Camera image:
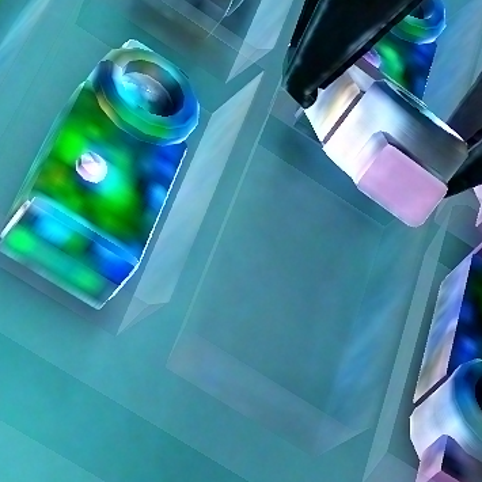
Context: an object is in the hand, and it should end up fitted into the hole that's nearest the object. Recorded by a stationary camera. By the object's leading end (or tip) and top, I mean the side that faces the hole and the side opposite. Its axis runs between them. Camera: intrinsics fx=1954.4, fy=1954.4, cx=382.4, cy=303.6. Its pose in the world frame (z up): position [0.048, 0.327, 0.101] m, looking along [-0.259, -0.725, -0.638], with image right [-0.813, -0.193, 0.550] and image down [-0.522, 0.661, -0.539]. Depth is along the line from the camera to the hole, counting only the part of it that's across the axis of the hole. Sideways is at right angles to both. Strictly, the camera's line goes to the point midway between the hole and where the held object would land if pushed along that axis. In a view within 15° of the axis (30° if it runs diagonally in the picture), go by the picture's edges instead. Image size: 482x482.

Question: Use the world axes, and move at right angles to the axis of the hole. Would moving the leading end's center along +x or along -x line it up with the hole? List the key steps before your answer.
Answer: Move right ≈ 2.9 mm, along [-0.96, 0.28, 0.00]
Move to the far side ≈ -1.3 mm, along [-0.28, -0.96, 0.00]
x: 2.9 × -0.96 + -1.3 × -0.28 = -2.4 mm
So: -x
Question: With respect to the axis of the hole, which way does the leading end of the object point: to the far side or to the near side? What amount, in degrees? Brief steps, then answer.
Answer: If it were straight, the object would be seen about 53° from end-on
It's seen about 84° from end-on
Its top leans 84 - 53 = 31° to the far side, so its leading end points to the near side
So: Near side, 31 degrees
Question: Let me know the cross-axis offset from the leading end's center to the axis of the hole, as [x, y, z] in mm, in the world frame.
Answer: [-2.4, 2.0, 0.0]
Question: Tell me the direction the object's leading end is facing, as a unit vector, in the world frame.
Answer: [0.05, 0.52, -0.85]
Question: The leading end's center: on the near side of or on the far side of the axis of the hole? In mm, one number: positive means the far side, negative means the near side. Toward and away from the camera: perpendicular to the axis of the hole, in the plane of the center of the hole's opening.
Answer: +1.3
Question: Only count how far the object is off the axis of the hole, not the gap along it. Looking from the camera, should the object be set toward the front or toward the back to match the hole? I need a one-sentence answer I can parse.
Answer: It should be set toward the front.
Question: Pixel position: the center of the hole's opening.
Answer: (322, 250)
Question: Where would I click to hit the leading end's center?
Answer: (361, 168)
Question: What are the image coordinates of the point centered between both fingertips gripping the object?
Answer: (356, 149)
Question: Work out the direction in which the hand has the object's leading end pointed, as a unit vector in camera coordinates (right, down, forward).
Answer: [-0.61, 0.78, 0.16]
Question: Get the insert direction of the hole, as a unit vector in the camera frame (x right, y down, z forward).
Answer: [-0.55, 0.54, 0.64]
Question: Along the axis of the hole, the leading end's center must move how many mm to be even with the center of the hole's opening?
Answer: 10.4 mm
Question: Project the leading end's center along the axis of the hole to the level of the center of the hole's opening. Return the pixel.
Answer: (307, 225)
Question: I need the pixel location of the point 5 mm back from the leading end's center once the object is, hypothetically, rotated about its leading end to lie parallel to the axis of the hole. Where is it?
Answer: (388, 139)
